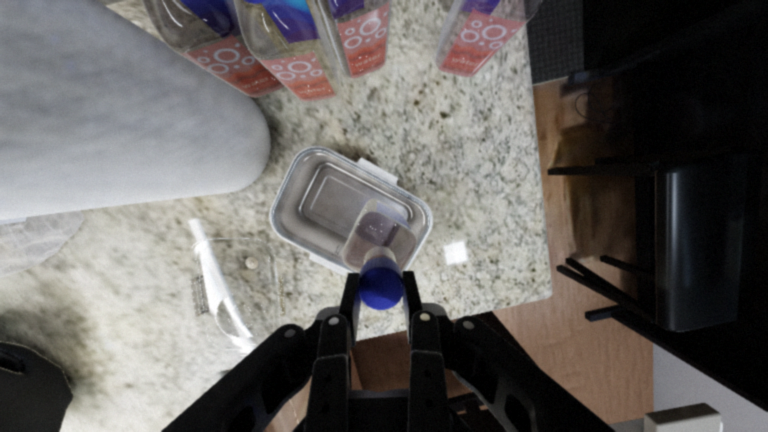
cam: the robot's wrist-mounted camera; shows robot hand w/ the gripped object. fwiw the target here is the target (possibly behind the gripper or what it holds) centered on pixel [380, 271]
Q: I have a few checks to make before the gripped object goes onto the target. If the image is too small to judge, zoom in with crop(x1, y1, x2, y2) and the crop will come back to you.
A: crop(330, 240, 430, 340)
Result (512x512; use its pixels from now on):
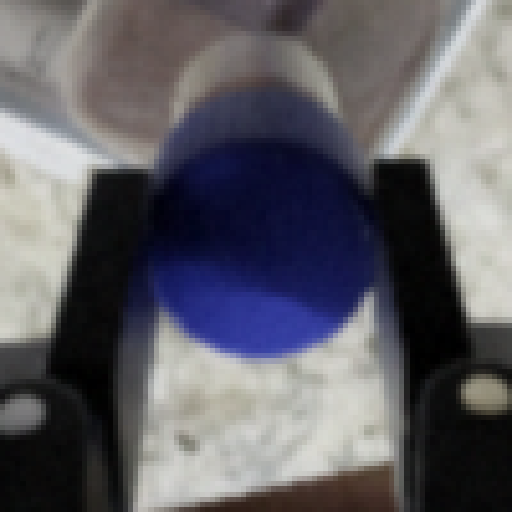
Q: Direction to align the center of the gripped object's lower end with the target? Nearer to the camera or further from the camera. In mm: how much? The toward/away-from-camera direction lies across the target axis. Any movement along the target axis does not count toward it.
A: Nearer, 2 mm
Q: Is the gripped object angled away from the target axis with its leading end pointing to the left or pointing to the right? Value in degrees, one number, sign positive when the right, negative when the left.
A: 1
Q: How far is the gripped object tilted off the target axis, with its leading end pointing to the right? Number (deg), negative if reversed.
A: 1
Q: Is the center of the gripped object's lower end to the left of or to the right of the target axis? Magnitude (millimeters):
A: 0 mm
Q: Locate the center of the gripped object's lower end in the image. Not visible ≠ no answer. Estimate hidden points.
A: (260, 194)
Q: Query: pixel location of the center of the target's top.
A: (257, 160)
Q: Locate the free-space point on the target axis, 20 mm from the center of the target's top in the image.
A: (259, 226)
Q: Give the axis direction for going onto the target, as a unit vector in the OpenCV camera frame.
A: [-0.03, -0.18, 0.98]
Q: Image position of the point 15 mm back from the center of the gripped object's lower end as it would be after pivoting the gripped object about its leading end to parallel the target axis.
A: (262, 248)
